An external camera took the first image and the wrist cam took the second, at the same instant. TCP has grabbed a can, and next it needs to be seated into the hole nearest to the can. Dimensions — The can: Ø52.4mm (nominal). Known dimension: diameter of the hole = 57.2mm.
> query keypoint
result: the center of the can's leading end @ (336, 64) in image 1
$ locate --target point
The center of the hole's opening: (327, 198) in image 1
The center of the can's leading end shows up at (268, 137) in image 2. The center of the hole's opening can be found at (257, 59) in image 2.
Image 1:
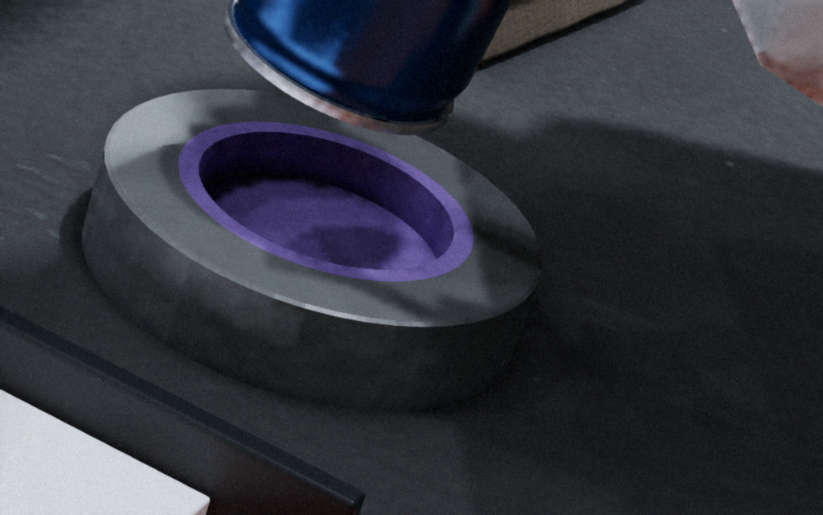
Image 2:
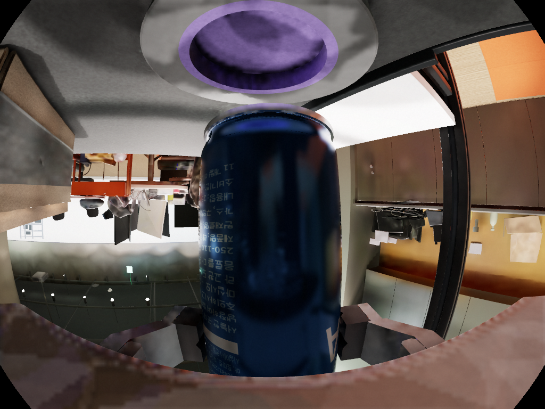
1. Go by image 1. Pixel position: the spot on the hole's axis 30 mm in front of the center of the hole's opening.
(366, 76)
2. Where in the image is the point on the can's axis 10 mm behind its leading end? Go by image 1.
(356, 23)
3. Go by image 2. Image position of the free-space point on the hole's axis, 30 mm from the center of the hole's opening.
(255, 122)
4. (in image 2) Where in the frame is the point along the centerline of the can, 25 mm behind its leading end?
(269, 198)
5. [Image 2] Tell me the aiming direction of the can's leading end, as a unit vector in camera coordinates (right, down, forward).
[-0.01, -0.99, 0.12]
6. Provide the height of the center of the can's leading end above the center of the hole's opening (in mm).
33.4
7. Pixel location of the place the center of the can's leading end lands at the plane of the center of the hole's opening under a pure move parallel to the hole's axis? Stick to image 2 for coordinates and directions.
(270, 68)
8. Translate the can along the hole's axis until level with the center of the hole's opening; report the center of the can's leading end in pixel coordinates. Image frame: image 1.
(294, 201)
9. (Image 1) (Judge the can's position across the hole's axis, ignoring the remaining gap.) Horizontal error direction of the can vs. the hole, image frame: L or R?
L
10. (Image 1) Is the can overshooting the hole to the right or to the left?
left
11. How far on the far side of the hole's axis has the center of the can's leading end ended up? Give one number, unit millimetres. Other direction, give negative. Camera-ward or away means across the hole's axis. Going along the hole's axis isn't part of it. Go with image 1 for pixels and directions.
-6.5
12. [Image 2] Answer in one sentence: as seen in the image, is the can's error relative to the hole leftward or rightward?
Its error is rightward.
